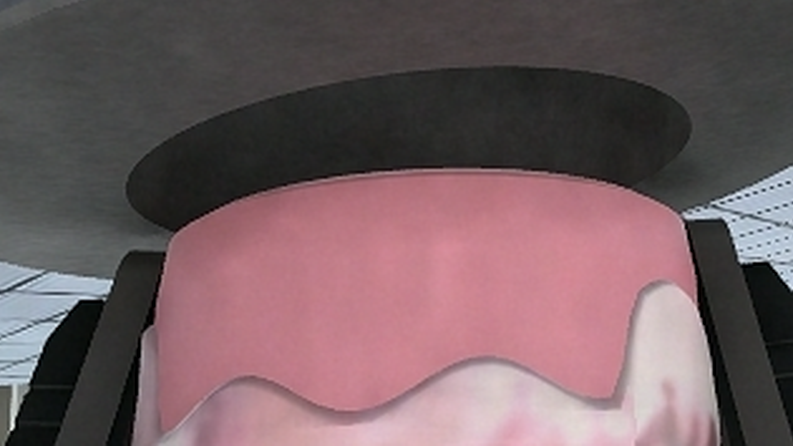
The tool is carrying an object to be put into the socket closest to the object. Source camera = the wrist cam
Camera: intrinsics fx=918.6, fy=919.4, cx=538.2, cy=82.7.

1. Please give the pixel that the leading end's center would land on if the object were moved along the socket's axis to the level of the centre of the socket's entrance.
[429, 190]

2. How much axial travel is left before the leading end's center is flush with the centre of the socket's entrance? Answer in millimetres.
6.4 mm

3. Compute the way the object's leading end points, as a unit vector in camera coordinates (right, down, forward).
[-0.07, -0.92, 0.39]

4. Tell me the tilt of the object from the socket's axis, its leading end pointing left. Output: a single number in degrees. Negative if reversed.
-5

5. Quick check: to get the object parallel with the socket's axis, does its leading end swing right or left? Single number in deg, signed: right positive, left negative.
-5

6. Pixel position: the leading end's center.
[434, 237]

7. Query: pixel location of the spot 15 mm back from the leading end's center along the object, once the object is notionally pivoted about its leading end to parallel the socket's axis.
[448, 356]

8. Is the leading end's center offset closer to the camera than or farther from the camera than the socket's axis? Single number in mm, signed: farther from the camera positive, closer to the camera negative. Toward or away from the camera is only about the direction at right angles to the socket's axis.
5.0

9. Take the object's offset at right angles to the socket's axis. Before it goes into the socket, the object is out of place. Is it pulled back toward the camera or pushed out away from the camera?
Pushed out

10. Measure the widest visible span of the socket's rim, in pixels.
570

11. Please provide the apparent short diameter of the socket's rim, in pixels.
171

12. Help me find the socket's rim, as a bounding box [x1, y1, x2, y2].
[125, 66, 691, 249]

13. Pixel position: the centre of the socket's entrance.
[423, 179]

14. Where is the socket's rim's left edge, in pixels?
[140, 215]

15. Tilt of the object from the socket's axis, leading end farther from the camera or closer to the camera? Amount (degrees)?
1 deg farther
